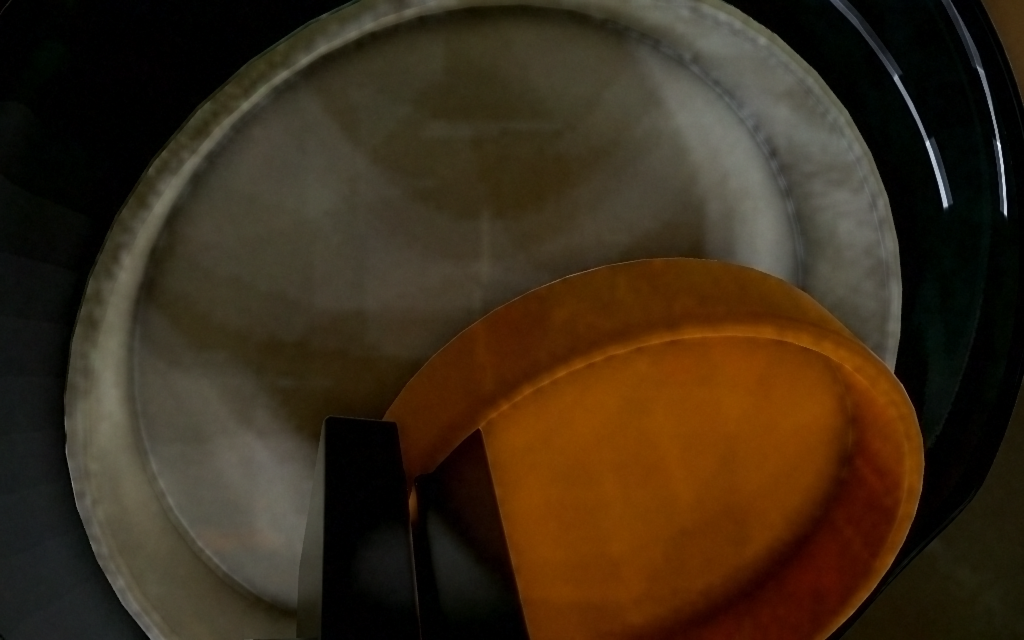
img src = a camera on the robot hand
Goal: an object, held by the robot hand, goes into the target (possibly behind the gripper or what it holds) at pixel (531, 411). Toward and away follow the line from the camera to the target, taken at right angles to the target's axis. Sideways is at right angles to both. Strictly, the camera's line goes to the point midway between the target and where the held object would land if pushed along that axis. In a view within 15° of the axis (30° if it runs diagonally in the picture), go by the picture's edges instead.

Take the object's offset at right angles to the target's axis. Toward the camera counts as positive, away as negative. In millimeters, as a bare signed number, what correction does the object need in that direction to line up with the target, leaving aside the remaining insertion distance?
10.0

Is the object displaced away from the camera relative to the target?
Yes

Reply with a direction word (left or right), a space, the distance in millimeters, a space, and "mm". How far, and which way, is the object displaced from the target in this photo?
right 3.5 mm

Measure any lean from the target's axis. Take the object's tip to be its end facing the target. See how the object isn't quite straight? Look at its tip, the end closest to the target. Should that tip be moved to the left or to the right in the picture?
Left

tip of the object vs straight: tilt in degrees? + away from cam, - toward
-8.3°

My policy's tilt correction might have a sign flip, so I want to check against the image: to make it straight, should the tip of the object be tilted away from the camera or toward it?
The tip should be tilted away from the camera.

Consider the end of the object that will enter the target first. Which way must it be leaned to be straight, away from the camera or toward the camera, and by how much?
Away from the camera, 8.3°
